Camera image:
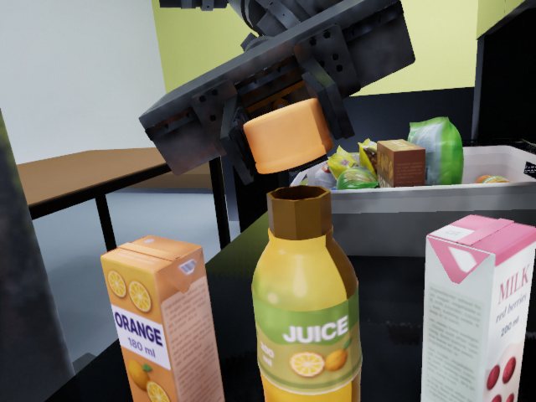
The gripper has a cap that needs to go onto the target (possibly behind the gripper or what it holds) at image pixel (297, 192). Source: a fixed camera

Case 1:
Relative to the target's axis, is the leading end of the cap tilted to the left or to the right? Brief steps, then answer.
Leading end at x=295, y=158
10 mm back along its center line: x=287, y=133
If it were straight, that would be at x=293, y=132
The difference has a component of 6.5 px to the left
At about 2.62 px/mm, that's 6.5 / 2.62 = 2.5 mm
Its top leans asin(2.5 / 10) = 14° that way, so its leading end points to the right
Answer: right
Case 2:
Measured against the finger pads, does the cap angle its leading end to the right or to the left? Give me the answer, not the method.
left
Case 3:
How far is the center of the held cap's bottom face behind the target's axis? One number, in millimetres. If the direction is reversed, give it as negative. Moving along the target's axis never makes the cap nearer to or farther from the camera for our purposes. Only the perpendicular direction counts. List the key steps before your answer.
Leading end at x=295, y=158, target at x=297, y=192
Gap along the axis ≈ 13.8 mm
Pushed straight on, it lands at x=297, y=192
Its miss has a component of 0.1 px toward the viewer
Scale that way ≈ 0.63 px/mm
Offset = 0.1 / 0.63 = 0.2 mm
Answer: -0.2
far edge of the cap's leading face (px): x=294, y=151
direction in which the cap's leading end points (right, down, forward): [0.34, 0.90, 0.27]
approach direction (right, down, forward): [0.09, 0.96, 0.27]
